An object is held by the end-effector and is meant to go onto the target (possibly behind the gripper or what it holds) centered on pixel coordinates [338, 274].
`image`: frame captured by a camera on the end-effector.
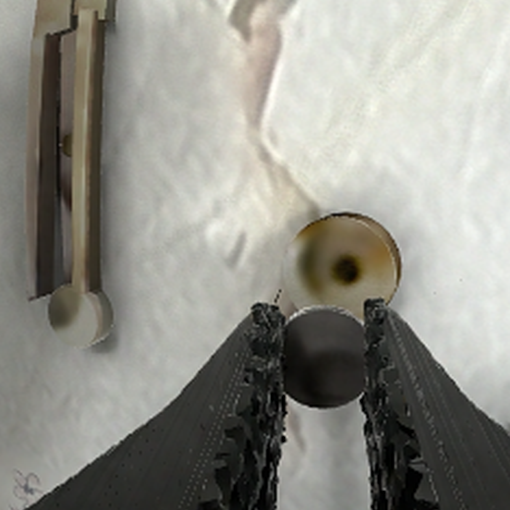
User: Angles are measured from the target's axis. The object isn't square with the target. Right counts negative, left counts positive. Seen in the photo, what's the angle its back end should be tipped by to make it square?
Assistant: 14°

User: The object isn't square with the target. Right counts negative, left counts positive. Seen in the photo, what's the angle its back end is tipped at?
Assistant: -14°

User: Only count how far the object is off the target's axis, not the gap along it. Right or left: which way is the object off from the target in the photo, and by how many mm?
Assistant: Right, 3.6 mm

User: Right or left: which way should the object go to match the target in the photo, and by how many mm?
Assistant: Left, 3.6 mm

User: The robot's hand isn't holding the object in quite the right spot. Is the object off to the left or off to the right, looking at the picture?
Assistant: It's off to the right.

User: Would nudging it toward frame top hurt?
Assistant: No

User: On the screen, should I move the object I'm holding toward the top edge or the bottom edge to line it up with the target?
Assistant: top

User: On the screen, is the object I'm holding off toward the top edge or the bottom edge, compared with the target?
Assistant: bottom
